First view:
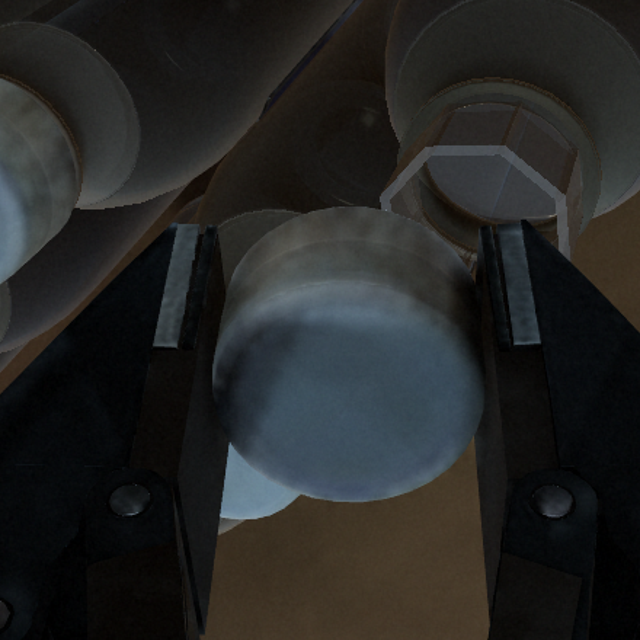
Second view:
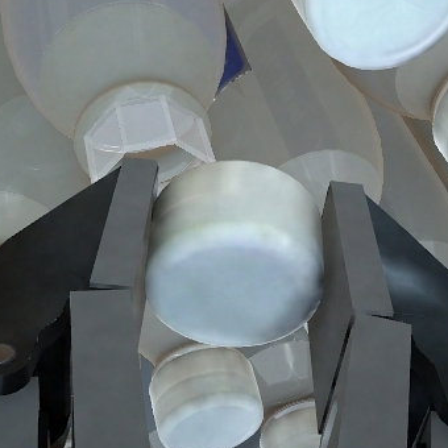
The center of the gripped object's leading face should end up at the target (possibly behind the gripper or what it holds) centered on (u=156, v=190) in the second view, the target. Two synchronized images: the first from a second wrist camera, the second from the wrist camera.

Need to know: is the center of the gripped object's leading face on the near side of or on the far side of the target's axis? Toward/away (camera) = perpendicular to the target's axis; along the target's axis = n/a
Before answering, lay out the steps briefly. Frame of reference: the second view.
The second view: leading end at (235, 225), target at (156, 190)
The first view: leading end at (352, 316), target at (474, 230)
Let g be the gap along the axis, d the offset away from the second view's camera, and s the offset to the right in the second view
s ≈ 13.1 mm
In the second view it looks 9.7 mm out along the axis: 0.68 g + 0.74 d - 0.05 s = 9.7
In the first view it looks 15.8 mm out along the axis: 0.52 g - 0.72 d + 0.46 s = 15.8
Solving: g = 16.8 mm, d = -1.4 mm
Final answer: near side
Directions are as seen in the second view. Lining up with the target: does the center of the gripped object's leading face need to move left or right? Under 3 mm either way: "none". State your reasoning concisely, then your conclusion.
Leading end at (235, 225), target at (156, 190)
Gap along the axis ≈ 16.8 mm
Pushed straight on, it lands at (217, 168)
Its miss has a component of 64.2 px right
Scale that way ≈ 4.9 px/mm
Offset = 64.2 / 4.9 = 13.1 mm
Final answer: left
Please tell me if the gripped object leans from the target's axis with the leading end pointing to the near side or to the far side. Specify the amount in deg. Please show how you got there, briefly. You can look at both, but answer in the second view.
Leading end at (235, 225)
10 mm back along its center line: (234, 263)
If it were straight, that would be at (248, 263)
The difference has a component of 2.1 px to the near side
At about 3.59 px/mm, that's 2.1 / 3.59 = 0.6 mm
Its back end leans asin(0.6 / 10) = 3° that way, so its leading end points to the far side
Final answer: 3° to the far side
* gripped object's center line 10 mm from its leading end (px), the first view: (350, 362)
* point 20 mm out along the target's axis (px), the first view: (442, 310)
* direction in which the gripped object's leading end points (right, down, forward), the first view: [0.03, -0.48, 0.88]
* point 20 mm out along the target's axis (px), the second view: (173, 260)
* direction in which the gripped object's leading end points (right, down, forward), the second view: [0.00, -0.72, 0.69]
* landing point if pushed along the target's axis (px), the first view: (386, 250)
